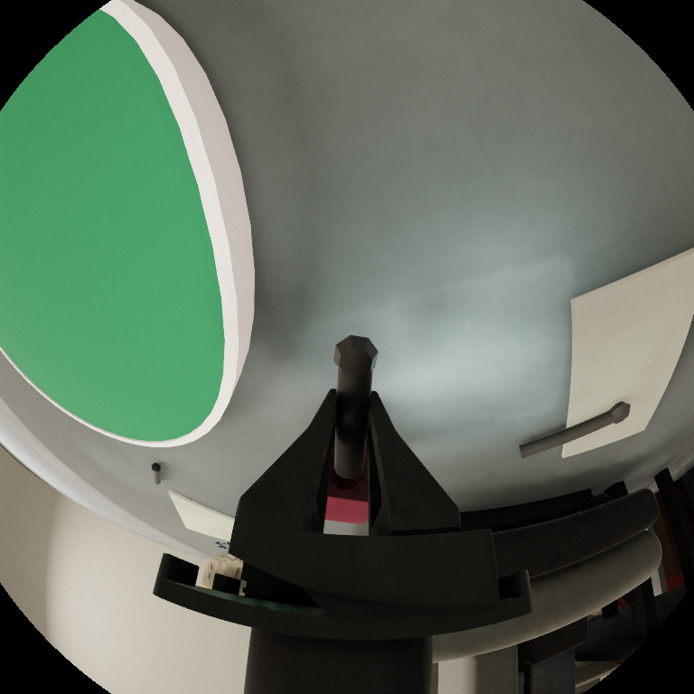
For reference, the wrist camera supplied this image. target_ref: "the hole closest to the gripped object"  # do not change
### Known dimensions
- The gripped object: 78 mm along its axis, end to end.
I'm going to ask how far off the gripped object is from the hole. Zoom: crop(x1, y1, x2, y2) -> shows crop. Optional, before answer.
crop(300, 380, 450, 530)
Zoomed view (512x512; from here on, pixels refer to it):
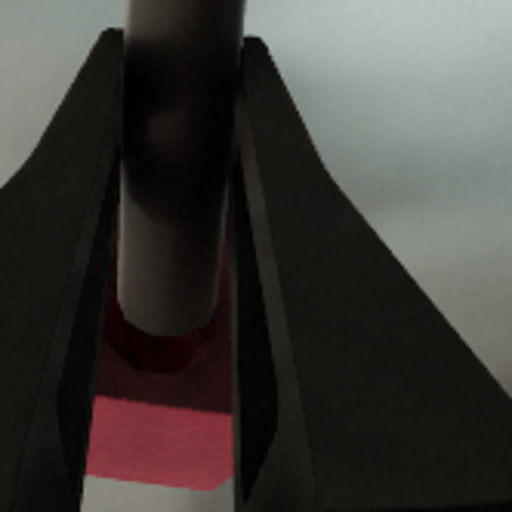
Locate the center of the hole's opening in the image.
(158, 319)
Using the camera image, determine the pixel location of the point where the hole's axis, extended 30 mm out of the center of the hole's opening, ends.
(214, 241)
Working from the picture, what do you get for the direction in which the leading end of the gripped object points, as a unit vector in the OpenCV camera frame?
[-0.05, 0.93, 0.37]
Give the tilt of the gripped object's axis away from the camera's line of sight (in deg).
44°
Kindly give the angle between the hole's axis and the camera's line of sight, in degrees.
28°
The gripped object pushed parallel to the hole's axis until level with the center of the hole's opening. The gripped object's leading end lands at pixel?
(153, 321)
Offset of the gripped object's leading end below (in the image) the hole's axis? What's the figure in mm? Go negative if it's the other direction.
0.4
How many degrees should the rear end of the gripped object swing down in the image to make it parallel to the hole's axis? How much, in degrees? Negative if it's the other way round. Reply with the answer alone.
20
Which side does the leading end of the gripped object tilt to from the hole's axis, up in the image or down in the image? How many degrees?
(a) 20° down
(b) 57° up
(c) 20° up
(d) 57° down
a
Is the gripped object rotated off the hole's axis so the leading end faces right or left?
Right
